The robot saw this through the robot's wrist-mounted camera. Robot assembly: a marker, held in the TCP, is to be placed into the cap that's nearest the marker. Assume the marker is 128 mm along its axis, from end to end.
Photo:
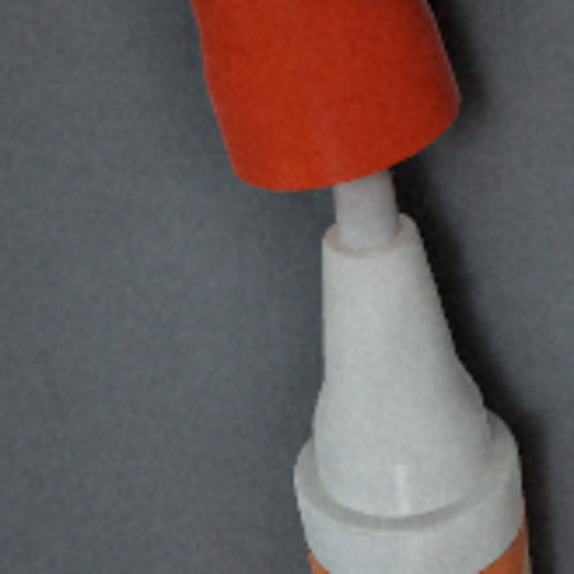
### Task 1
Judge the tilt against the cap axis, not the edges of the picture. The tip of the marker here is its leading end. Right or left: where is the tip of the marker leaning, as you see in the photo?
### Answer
right
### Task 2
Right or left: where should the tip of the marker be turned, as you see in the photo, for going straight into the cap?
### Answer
left
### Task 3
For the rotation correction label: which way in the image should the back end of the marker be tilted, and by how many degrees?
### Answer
Right, 8°
